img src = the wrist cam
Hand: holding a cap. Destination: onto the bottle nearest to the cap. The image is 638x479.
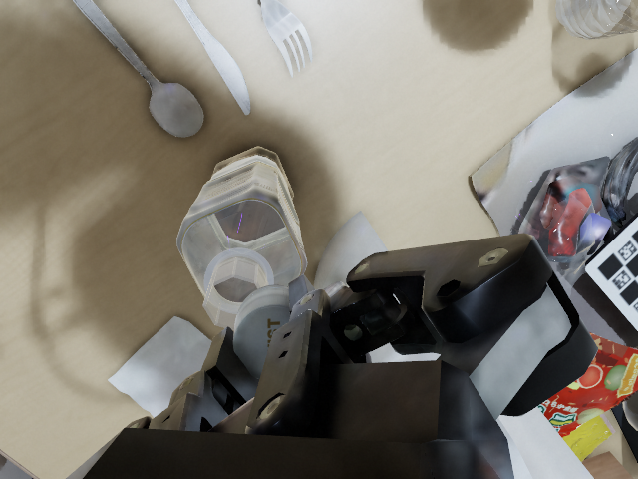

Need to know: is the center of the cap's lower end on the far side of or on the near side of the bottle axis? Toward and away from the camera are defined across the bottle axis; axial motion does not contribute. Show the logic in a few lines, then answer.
Leading end at (273, 323), bottle at (235, 303)
Gap along the axis ≈ 5.9 mm
Pushed straight on, it lands at (273, 315)
Its miss has a component of 10.1 px to the far side
Scale that way ≈ 2.14 px/mm
Offset = 10.1 / 2.14 = 4.7 mm
So: Far side
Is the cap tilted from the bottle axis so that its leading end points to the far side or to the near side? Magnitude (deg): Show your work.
If it were straight, the cap would be seen about 31° from end-on
It's seen about 19° from end-on
Its tail end leans 31 - 19 = 12° to the near side, so its leading end points to the far side
So: Far side, 12 deg
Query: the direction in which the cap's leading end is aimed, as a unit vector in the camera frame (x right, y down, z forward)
[-0.10, -0.16, 0.98]
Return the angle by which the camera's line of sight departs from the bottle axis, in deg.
28 deg
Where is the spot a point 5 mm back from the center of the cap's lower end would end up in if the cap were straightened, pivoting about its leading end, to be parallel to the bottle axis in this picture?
(273, 329)
